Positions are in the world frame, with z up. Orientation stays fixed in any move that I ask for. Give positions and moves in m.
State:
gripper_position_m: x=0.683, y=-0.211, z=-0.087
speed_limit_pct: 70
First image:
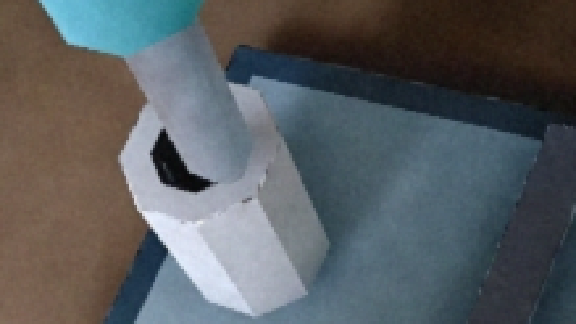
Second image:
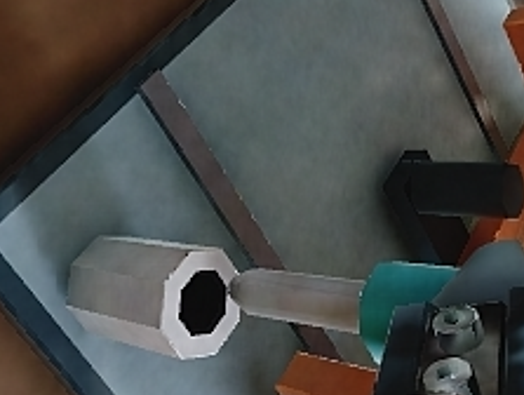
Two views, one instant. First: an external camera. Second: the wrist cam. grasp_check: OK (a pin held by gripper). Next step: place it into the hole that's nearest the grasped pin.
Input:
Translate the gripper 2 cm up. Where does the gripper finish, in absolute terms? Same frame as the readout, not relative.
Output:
x=0.683, y=-0.211, z=-0.067
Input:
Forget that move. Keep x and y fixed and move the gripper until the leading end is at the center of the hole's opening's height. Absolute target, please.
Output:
x=0.683, y=-0.211, z=-0.090
